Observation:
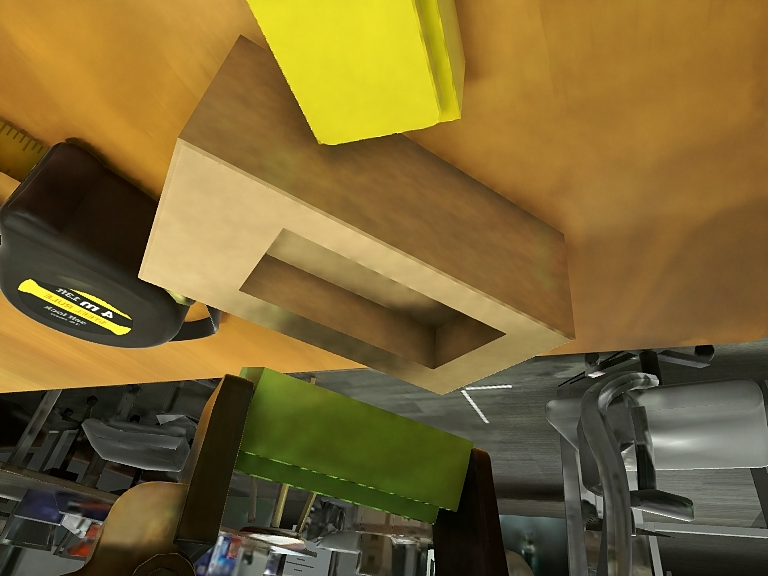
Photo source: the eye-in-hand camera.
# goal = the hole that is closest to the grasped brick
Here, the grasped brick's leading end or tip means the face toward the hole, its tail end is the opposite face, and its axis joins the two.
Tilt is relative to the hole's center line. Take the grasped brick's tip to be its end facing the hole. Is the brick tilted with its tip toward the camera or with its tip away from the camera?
It's tilted 17° with its tip toward the camera.

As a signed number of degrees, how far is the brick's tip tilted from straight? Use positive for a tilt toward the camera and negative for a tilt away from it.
+17°

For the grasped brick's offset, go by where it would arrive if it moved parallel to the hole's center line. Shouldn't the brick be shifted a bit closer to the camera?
Yes

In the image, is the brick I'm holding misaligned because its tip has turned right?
Yes

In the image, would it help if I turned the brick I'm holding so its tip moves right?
No

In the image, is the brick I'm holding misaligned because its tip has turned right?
Yes
